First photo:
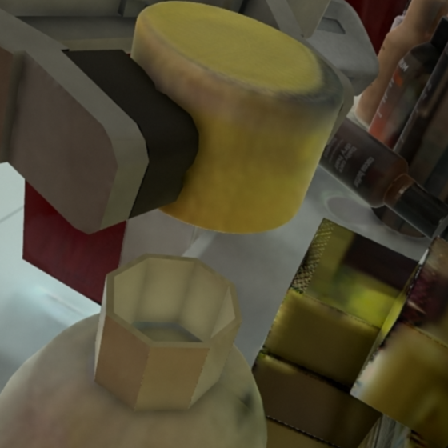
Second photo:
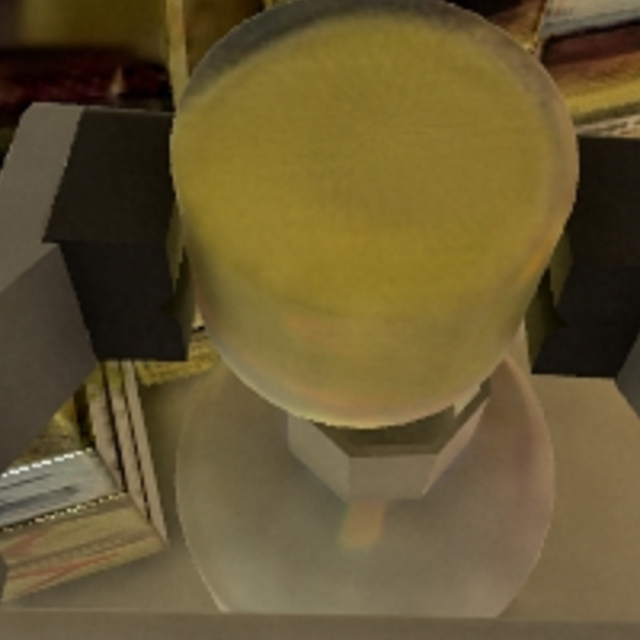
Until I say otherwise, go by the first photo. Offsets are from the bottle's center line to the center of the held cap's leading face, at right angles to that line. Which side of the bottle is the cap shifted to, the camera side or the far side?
The far side, 5.2 mm.
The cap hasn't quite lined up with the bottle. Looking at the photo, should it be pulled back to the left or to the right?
It should be pulled back to the left.
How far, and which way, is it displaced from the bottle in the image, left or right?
0.6 mm right
